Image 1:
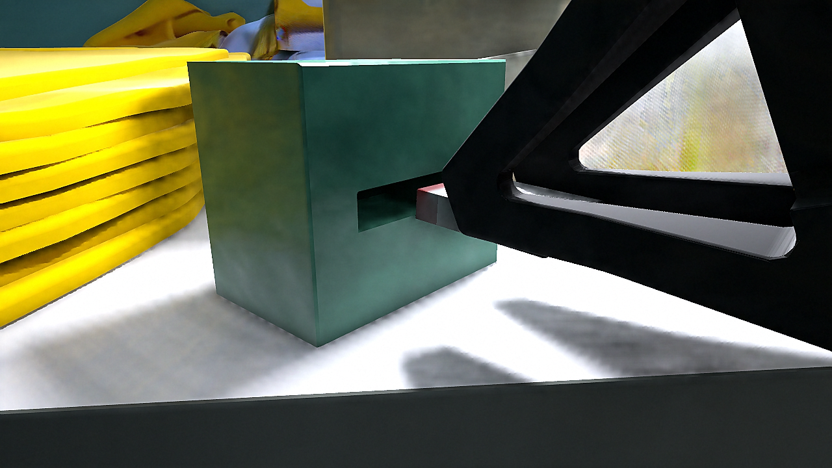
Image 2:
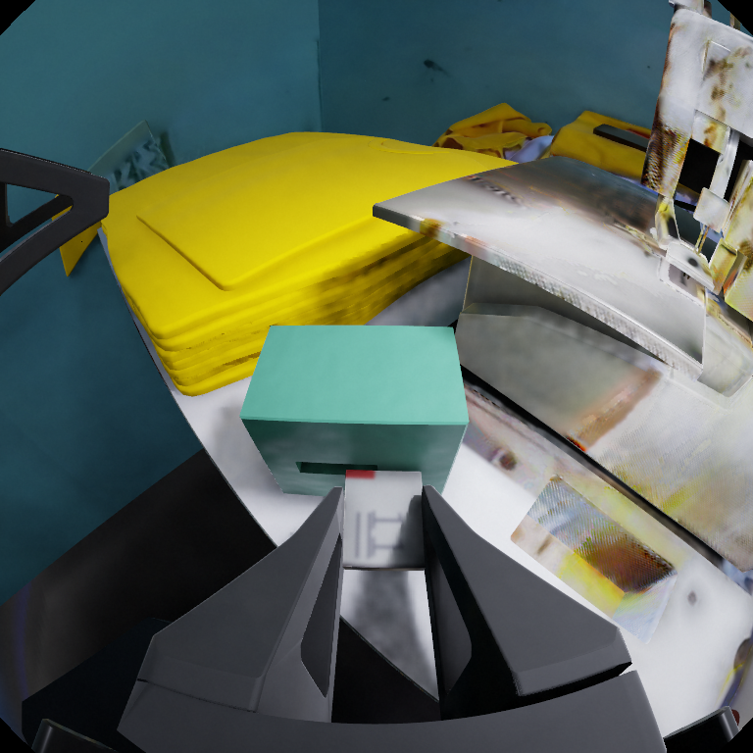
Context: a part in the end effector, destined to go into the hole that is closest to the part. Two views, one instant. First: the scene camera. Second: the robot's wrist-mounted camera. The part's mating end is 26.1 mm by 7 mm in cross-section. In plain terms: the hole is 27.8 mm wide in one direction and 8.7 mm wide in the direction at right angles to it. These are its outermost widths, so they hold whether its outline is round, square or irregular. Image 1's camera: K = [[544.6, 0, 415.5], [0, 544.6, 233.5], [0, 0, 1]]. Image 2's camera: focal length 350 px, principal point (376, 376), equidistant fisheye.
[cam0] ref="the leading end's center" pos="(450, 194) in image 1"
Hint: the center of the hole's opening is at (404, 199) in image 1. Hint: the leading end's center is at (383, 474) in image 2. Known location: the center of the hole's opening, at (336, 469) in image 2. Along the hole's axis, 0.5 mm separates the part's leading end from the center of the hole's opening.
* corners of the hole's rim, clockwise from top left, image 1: (356, 191), (443, 170), (443, 206), (358, 232)
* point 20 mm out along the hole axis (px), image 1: (477, 216)
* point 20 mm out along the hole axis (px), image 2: (331, 524)
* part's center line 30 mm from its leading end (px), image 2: (381, 560)
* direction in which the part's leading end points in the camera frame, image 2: [0.03, -0.78, 0.62]
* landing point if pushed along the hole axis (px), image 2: (383, 473)
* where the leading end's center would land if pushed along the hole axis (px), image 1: (448, 194)

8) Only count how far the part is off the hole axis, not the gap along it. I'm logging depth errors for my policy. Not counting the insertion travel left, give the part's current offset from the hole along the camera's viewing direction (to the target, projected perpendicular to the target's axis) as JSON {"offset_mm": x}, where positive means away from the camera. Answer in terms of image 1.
{"offset_mm": 16}

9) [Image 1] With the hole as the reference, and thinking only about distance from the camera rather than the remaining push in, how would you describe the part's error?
Further from the camera than the target

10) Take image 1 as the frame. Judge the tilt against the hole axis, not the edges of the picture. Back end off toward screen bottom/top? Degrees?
Toward screen bottom, 3°

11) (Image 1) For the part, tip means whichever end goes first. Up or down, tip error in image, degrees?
Up 3°

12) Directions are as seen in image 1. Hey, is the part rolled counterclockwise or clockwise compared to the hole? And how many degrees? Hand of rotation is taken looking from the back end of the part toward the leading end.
clockwise, 1°

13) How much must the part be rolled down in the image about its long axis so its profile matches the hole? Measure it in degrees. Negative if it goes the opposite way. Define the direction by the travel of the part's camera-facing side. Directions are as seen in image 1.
1

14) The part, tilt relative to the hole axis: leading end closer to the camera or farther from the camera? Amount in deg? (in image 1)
closer, 1°
